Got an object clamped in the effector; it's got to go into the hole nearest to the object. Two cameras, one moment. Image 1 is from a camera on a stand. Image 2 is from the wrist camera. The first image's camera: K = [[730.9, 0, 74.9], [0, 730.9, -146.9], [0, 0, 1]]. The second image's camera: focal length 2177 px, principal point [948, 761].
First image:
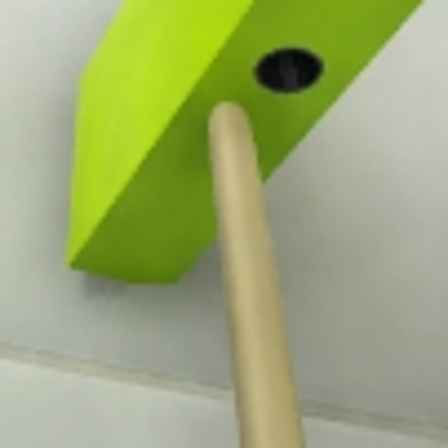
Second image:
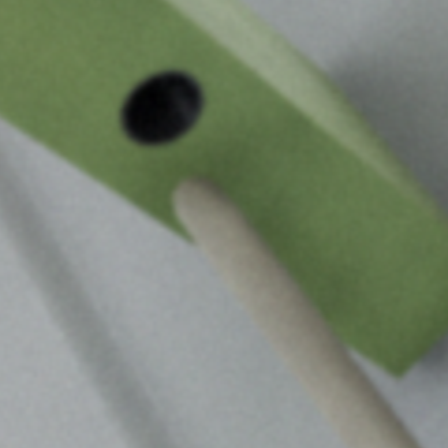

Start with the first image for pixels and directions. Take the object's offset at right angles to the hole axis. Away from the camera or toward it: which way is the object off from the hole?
away
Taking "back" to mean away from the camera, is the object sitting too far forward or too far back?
too far back
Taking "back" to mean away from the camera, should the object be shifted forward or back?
forward
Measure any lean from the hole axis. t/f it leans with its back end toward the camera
true
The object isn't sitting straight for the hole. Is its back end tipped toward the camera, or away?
Toward
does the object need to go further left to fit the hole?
no
